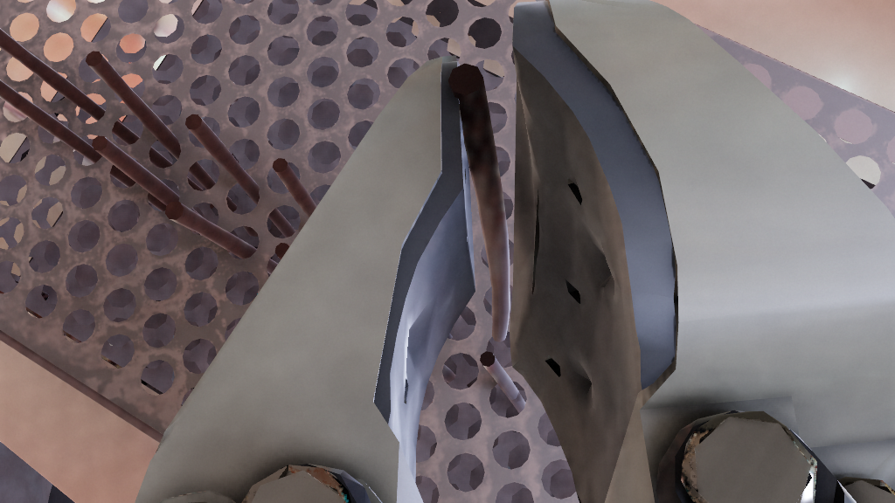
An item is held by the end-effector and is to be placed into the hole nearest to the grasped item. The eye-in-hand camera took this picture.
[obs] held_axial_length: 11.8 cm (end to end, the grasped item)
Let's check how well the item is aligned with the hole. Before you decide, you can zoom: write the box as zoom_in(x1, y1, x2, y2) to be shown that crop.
zoom_in(450, 300, 550, 400)
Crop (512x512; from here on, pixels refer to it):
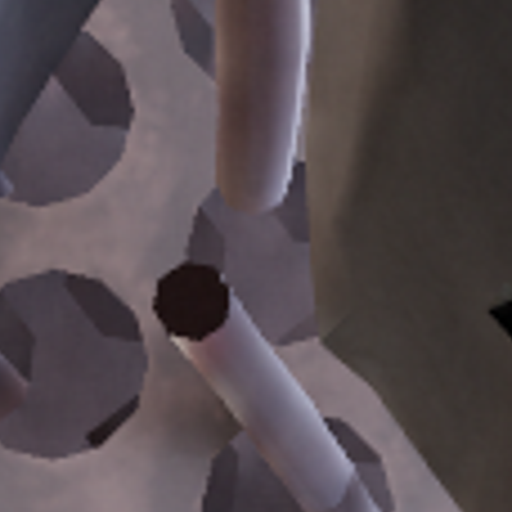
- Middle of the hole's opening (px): (280, 251)
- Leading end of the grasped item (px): (253, 178)
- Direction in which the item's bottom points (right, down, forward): [0.07, 0.27, 0.96]

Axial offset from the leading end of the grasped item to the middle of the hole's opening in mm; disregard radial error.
Can't tell exactly from nearly end-on: probably 4 to 27 mm. A look from the side would settle it.
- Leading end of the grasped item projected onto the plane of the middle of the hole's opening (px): (294, 257)

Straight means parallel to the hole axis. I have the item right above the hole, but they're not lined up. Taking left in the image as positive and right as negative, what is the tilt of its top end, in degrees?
-4°

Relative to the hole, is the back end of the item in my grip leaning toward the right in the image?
Yes
